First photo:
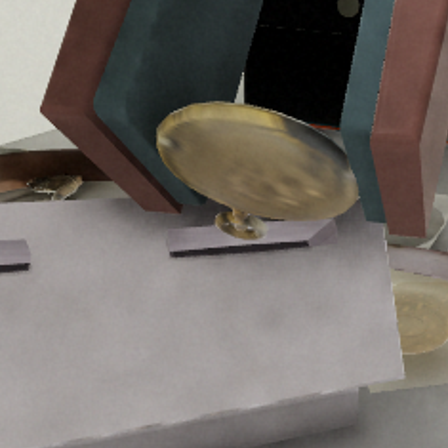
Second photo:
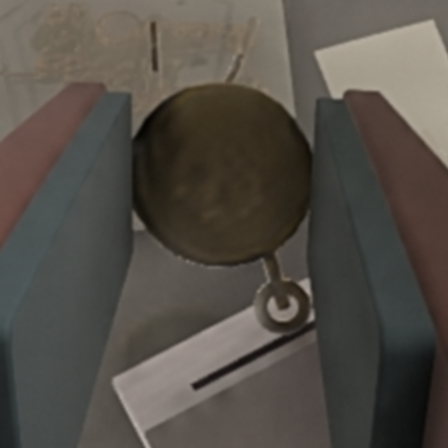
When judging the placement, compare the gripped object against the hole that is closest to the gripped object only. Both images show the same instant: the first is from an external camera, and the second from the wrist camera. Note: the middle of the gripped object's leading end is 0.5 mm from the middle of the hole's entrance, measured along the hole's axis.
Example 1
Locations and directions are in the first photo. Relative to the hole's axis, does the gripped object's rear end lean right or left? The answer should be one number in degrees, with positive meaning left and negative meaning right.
-1
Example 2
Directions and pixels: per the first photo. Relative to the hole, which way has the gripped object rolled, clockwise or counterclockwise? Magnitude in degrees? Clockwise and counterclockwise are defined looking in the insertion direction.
clockwise, 20°
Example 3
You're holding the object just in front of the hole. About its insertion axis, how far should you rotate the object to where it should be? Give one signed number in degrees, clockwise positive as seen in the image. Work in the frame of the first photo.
-20°
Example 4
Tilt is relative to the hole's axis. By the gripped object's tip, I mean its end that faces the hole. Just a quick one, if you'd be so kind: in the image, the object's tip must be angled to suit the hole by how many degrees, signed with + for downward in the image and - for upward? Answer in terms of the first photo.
-9°
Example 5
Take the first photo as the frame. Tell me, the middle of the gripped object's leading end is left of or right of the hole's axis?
left
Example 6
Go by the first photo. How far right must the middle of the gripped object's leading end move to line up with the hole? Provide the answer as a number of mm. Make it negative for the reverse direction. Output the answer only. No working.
2.5
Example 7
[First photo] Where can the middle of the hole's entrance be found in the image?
(256, 237)
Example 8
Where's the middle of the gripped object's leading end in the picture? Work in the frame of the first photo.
(238, 234)
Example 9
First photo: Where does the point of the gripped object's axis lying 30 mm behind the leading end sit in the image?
(277, 128)
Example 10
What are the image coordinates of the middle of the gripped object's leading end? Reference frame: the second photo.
(293, 331)
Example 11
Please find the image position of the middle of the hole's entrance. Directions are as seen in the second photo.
(276, 343)
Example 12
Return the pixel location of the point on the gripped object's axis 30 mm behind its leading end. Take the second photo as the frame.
(186, 103)
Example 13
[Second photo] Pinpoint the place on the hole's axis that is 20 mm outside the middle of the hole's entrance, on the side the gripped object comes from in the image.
(206, 191)
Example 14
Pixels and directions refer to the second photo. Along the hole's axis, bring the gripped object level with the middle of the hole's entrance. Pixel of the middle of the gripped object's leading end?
(295, 334)
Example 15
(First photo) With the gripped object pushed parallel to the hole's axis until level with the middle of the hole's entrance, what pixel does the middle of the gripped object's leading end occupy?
(238, 235)
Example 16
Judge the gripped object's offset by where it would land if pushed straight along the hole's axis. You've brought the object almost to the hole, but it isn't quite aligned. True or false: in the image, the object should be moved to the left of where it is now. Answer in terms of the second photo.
True
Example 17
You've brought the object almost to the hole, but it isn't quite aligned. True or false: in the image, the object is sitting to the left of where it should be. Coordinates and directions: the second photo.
False
